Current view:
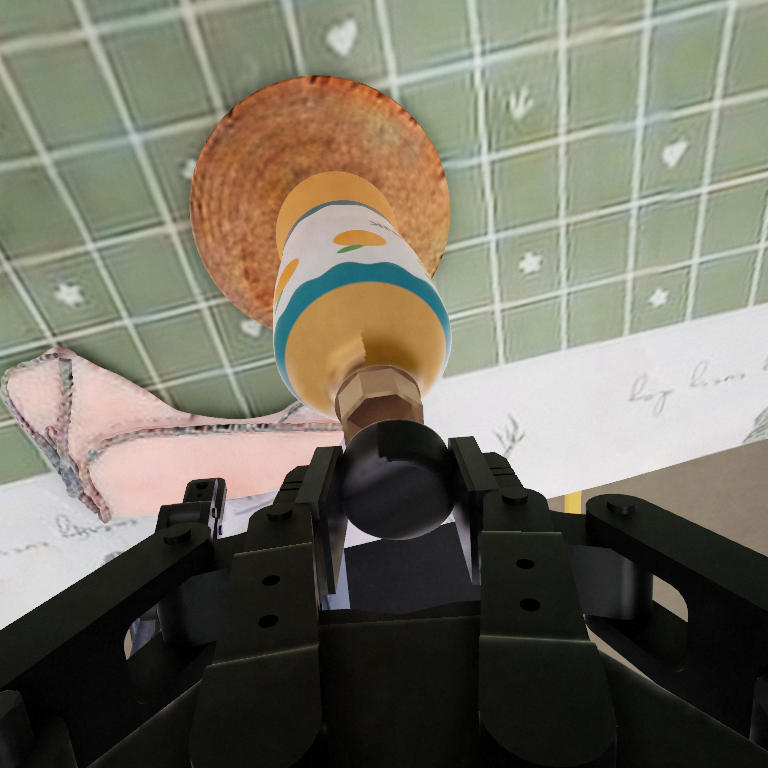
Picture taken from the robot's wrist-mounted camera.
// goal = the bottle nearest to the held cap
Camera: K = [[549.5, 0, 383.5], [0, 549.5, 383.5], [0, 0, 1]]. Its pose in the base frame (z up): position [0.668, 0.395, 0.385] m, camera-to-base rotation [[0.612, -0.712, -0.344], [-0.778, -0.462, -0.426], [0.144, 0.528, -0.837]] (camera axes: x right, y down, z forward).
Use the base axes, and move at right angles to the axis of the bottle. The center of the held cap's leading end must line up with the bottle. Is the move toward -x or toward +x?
+x
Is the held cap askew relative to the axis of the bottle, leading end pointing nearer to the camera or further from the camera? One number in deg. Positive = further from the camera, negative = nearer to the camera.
2
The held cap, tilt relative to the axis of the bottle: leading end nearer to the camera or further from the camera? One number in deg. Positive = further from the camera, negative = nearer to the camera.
2
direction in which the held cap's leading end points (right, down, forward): [-0.03, -0.52, 0.85]
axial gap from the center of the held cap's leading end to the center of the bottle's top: 0.0054 m
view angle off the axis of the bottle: 37 deg
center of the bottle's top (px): [383, 426]
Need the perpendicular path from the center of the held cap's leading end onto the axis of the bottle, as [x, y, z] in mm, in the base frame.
[4.3, 6.8, 0.0]
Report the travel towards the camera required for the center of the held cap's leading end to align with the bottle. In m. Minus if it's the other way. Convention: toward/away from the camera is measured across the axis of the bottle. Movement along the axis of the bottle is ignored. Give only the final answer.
0.0079
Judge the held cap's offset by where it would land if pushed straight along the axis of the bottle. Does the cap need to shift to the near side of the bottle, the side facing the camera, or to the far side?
near
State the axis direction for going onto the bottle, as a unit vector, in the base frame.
[0.00, 0.00, -1.00]
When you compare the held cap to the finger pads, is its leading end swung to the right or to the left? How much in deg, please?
1 deg left
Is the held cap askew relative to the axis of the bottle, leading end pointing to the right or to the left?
right
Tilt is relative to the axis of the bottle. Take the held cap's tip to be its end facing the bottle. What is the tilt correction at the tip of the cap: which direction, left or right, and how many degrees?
Left, 6°
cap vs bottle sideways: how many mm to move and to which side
1.1 mm, left
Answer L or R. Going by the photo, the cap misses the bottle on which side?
R
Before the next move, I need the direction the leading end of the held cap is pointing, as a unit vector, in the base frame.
[0.06, -0.10, -0.99]
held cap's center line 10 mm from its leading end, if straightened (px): [401, 482]
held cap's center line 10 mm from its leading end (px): [397, 482]
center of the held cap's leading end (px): [395, 458]
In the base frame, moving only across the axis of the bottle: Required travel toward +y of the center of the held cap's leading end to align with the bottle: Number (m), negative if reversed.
0.0068
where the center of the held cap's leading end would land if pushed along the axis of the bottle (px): [392, 446]
